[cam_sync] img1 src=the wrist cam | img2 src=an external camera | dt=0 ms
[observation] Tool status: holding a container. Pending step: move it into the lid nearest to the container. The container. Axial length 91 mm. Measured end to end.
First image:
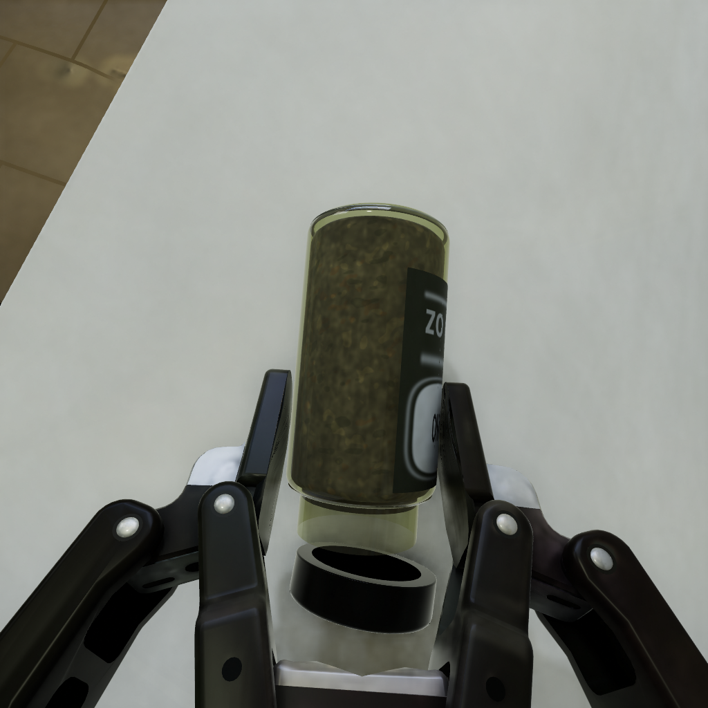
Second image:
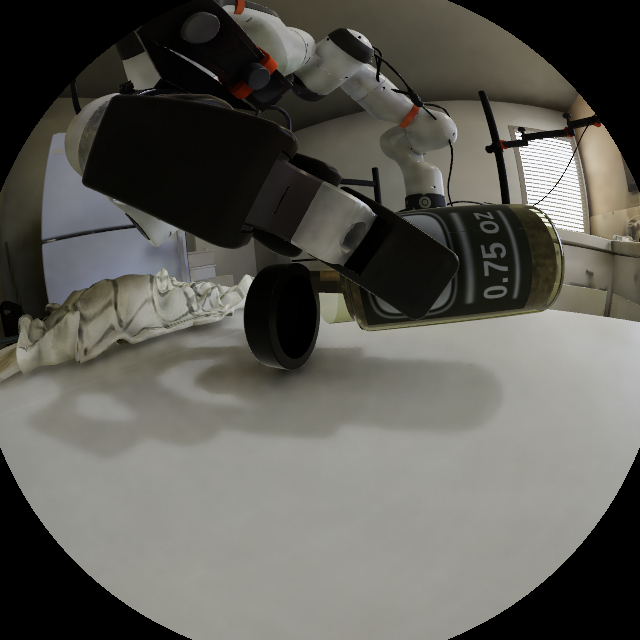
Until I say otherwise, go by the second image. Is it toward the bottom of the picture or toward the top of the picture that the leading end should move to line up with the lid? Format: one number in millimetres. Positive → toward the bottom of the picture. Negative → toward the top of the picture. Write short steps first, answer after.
Leading end at (325, 281), lid at (299, 316)
Gap along the axis ≈ 10.4 mm
Pushed straight in, it lands at (302, 281)
Its miss has a component of 35.5 px toward the top of the picture
Scale that way ≈ 2.39 px/mm
Offset = 35.5 / 2.39 = 14.9 mm
Answer: 14.9
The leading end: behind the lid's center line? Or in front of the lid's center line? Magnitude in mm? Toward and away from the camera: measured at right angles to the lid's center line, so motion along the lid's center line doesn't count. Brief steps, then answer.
The second image: leading end at (325, 281), lid at (299, 316)
The first image: leading end at (356, 532), lid at (366, 561)
Let g be the gap along the axis, d the offset away from the second image's camera, and s the offset downward in the second image
s ≈ -14.8 mm
In the second image it looks 9.7 mm out along the axis: 0.88 g + 0.47 d + 0.04 s = 9.7
In the first image it looks -4.1 mm across the axis (right is positive): -0.99 d + 0.12 s = -4.1
Solving: g = 10.4 mm, d = 2.3 mm
Answer: 2.3 mm behind
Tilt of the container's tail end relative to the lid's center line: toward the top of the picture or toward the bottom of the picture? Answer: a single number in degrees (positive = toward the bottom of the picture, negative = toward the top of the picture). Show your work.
Leading end at (325, 281)
50 mm back along its center line: (450, 264)
If it were straight, that would be at (454, 283)
The difference has a component of 20.1 px toward the top of the picture
At about 2.68 px/mm, that's 20.1 / 2.68 = 7.5 mm
Its tail end leans asin(7.5 / 50) = 9° that way, so its leading end points toward the bottom of the picture
Answer: -9
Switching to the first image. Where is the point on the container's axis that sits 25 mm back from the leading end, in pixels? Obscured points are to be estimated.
(362, 445)
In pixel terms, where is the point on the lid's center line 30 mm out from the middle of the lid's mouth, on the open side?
(381, 465)
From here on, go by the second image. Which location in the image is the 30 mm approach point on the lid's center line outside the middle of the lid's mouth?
(371, 320)
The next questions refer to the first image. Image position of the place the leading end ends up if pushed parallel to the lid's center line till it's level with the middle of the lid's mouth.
(350, 570)
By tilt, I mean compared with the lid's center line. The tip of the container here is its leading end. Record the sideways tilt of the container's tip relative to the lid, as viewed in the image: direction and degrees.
Right, 5°
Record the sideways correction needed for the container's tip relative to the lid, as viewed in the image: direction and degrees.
Left, 5°
